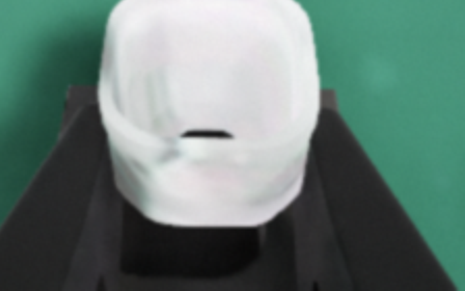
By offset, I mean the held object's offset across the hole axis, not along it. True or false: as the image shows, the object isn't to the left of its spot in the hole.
True
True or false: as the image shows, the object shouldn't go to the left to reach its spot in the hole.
False
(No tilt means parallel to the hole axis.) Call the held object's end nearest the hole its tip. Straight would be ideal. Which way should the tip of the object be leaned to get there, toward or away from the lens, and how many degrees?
Toward the lens, 8°
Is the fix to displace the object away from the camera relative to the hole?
Yes
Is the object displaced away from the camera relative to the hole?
No
